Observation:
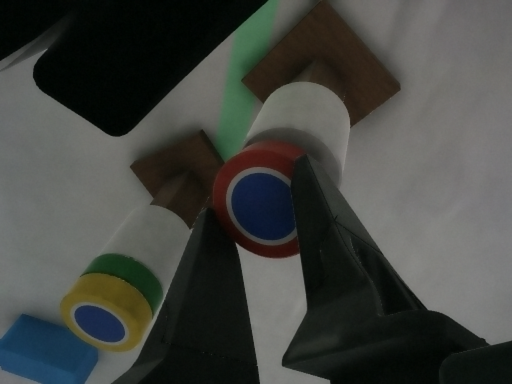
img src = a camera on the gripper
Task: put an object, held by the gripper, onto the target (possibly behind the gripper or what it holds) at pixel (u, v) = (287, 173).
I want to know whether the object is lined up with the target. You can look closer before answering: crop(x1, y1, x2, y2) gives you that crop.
crop(220, 80, 430, 290)
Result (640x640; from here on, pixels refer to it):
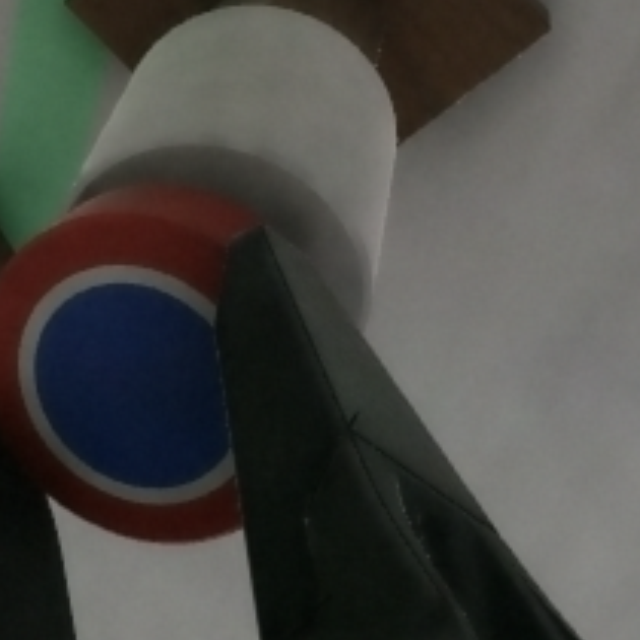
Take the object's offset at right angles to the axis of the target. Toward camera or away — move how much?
5 mm toward the camera.
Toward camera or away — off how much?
5 mm away from the camera.
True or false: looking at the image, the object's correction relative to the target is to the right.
True
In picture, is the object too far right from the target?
No
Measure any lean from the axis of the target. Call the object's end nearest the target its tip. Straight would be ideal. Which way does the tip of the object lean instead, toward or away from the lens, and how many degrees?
Away from the lens, 8°
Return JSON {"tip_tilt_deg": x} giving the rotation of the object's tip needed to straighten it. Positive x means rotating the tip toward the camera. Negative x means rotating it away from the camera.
{"tip_tilt_deg": 8}
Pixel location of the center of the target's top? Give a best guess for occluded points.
(205, 286)
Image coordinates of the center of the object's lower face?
(175, 345)
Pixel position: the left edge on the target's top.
(49, 232)
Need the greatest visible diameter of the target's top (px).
330
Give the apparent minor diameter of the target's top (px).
274
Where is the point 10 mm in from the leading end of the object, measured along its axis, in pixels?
(145, 378)
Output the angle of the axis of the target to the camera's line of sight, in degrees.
34
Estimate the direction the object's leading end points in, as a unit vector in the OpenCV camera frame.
[0.38, -0.37, 0.85]
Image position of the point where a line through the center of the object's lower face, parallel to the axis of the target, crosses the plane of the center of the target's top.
(186, 313)
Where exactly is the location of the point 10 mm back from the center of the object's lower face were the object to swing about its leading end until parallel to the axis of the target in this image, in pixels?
(158, 394)
